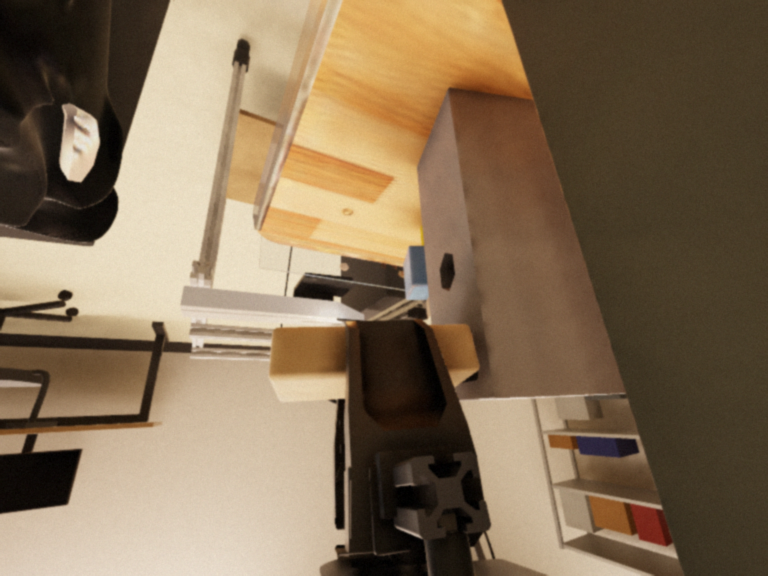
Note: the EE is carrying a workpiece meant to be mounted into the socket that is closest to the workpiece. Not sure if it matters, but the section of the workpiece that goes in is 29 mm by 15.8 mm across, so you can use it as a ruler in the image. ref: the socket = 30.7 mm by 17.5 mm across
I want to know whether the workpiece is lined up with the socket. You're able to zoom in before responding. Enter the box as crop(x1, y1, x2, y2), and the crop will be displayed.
crop(220, 170, 570, 520)
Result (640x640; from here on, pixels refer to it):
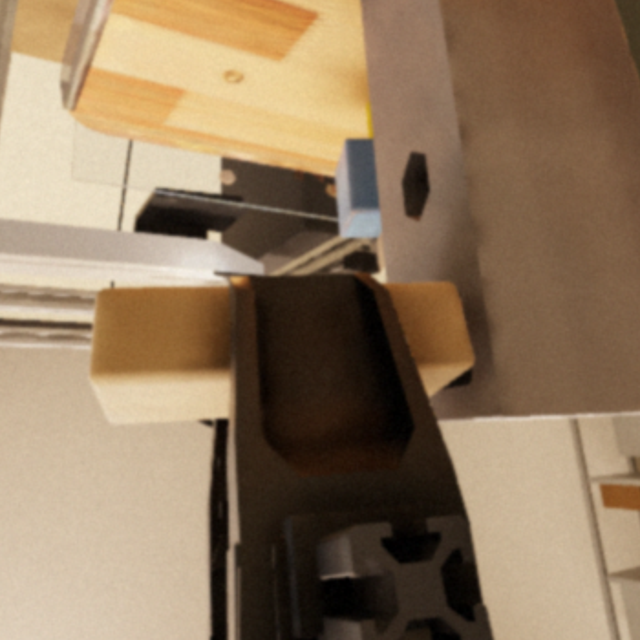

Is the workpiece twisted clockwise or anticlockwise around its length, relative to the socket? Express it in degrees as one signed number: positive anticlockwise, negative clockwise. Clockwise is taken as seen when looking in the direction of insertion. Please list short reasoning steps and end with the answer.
Across its leading end, its midline runs from [429, 309] to [446, 388]
Matched to the socket, that would run from [432, 307] to [443, 390]
So it's rolled about 11° anticlockwise
=> 11

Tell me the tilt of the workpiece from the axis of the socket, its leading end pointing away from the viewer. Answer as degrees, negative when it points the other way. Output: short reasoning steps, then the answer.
If it were straight, the workpiece would be seen about 66° from end-on
It's seen about 66° from end-on
Its back end leans 66 - 66 = 0°
=> 0

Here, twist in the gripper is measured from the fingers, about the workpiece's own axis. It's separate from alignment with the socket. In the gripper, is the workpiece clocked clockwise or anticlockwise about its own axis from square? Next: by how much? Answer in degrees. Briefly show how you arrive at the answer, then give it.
Across its leading end, its midline runs from [429, 309] to [446, 388]
Square in the fingers, that would run from [429, 310] to [447, 388]
So it's rolled about 1° clockwise
=> 1° clockwise

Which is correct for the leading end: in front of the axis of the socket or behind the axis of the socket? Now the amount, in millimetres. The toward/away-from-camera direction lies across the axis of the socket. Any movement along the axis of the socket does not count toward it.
8.6 mm in front

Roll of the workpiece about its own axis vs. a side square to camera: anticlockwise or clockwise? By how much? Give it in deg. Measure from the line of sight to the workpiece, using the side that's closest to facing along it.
18° anticlockwise
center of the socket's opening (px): [433, 346]
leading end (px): [438, 348]
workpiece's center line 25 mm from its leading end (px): [310, 352]
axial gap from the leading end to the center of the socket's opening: 2.8 mm
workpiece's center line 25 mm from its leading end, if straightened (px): [310, 350]
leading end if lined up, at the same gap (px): [420, 346]
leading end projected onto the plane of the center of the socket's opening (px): [451, 347]
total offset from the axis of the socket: 8.6 mm
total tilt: 1°
